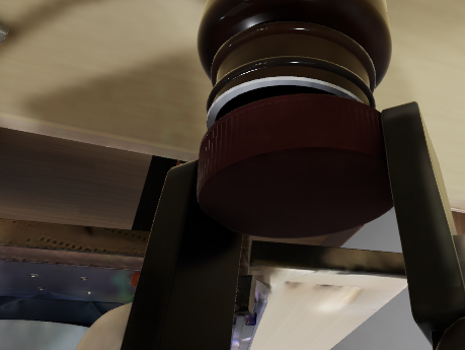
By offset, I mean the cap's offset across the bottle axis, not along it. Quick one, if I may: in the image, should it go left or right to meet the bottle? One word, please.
left
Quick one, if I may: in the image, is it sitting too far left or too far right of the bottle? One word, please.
right
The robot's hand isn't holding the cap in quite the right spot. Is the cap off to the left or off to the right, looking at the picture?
It's off to the right.
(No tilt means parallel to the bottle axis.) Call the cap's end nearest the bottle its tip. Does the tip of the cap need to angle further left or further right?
Further right
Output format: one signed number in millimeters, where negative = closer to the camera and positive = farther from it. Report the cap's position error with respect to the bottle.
3
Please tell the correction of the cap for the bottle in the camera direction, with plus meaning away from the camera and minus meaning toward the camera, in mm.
-3 mm
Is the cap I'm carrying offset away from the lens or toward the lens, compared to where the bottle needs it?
It's offset away from the lens.
